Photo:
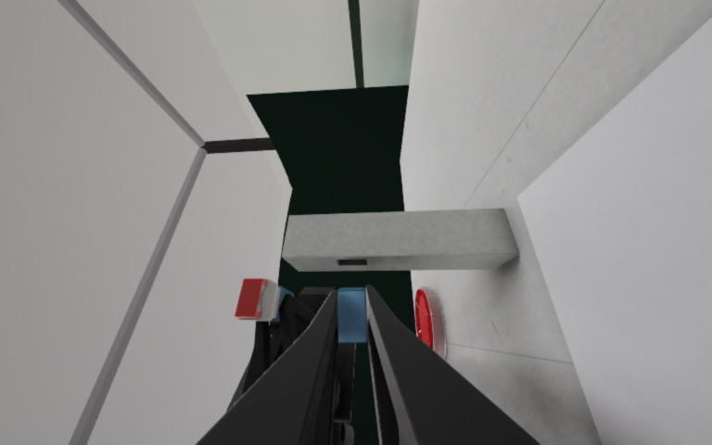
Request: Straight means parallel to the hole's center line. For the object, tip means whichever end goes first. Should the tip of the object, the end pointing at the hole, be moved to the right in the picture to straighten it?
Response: Yes
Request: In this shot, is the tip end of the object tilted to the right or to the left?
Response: It's tilted to the left.
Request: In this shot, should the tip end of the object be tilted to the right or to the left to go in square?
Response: It should be tilted to the right.
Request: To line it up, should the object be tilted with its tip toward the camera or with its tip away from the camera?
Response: Tilt it 17° with its tip away from the camera.
